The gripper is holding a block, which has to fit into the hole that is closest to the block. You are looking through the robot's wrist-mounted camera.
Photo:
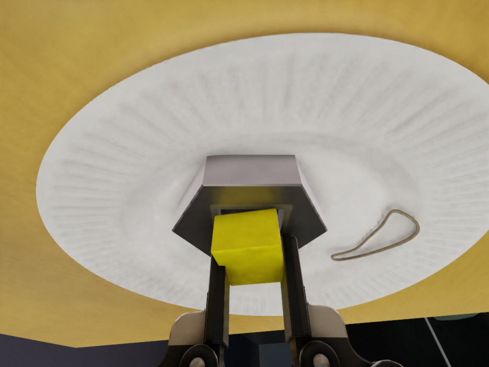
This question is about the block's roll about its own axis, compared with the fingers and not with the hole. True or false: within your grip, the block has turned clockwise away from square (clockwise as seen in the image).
False
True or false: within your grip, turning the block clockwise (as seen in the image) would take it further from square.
False
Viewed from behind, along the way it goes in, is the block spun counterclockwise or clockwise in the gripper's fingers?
counterclockwise
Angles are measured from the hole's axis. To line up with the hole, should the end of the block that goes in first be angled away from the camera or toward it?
toward
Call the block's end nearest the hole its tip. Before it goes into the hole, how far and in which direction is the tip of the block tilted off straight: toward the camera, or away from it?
2° away from the camera
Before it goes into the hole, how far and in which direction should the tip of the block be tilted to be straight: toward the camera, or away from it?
2° toward the camera
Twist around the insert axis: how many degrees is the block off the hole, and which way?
11°, counterclockwise
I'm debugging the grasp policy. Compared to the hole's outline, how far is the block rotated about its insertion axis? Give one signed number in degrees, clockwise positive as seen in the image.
-11°
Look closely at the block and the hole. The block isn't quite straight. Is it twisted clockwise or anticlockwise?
anticlockwise
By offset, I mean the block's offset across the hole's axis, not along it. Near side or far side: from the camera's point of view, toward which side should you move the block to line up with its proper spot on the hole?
Far side
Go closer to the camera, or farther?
Farther.
